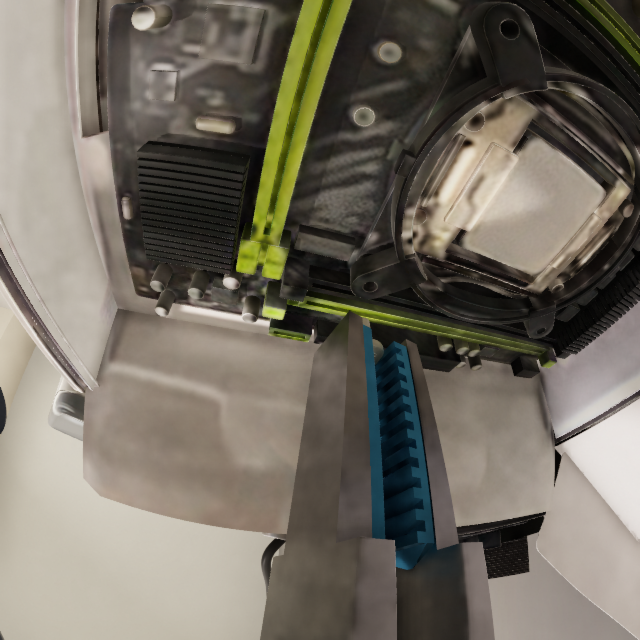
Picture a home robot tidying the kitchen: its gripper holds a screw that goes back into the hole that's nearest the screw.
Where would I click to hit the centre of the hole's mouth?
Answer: (370, 287)
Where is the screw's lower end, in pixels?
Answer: (362, 322)
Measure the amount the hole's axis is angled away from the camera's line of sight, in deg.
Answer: 47
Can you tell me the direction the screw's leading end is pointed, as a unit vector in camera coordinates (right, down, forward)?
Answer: [0.01, -0.58, 0.81]
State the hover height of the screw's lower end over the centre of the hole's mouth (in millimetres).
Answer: 12.7
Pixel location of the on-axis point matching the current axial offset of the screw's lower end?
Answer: (373, 320)
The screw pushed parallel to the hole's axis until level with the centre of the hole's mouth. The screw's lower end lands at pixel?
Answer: (360, 288)
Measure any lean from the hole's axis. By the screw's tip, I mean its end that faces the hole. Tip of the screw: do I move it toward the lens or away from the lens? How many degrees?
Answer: Toward the lens, 17°
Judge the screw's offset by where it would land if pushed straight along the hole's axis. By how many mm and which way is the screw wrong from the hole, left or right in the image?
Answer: 3.1 mm left
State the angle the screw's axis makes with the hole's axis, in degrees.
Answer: 17
